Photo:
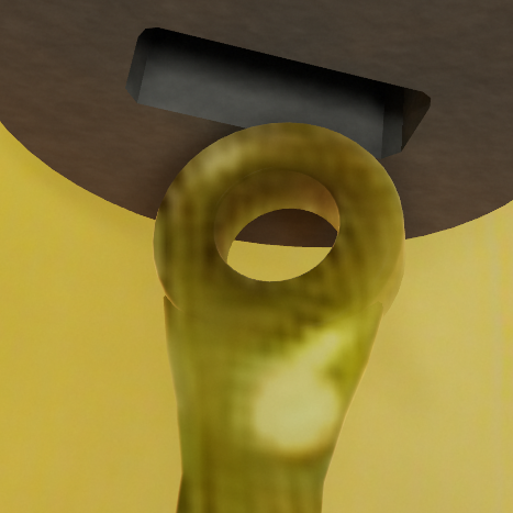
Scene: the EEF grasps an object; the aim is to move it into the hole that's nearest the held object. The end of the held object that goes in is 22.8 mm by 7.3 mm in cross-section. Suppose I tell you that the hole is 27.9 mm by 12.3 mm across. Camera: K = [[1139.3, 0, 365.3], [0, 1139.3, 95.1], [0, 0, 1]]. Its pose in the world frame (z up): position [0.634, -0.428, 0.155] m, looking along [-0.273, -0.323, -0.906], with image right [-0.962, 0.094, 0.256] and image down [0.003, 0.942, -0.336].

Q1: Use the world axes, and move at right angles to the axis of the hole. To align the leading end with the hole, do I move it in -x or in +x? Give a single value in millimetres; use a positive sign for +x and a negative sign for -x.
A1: 2.4

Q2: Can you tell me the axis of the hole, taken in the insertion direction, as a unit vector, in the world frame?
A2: [-0.22, -0.94, -0.25]

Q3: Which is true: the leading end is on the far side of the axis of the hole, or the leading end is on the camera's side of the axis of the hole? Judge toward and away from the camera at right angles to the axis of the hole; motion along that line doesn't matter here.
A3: Far side

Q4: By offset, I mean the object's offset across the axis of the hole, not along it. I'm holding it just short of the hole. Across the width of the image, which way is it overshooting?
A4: To the right.

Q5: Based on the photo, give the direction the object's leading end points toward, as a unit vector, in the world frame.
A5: [-0.22, -0.95, -0.24]

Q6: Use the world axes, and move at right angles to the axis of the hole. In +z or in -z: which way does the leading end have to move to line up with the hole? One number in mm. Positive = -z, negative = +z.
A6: -4.3

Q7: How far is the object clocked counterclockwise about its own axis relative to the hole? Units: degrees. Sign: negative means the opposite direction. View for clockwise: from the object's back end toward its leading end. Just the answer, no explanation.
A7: 22

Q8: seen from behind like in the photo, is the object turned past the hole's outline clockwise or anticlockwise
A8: anticlockwise

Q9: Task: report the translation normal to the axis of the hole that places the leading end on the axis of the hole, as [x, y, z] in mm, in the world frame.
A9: [2.4, -1.7, 4.3]

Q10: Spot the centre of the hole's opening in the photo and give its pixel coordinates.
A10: (277, 97)

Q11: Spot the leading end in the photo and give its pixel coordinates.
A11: (292, 138)

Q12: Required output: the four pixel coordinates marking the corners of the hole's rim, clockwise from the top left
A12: (141, 23), (437, 95), (394, 162), (122, 99)

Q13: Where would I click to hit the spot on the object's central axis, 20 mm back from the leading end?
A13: (271, 328)

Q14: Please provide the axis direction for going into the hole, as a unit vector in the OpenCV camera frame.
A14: [0.06, -0.80, 0.59]

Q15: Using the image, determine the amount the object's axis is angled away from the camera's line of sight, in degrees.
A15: 57

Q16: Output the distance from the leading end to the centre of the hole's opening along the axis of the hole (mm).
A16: 1.2

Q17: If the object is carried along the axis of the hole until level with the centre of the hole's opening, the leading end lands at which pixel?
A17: (294, 128)

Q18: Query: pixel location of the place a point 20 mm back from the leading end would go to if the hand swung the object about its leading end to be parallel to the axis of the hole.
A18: (270, 327)
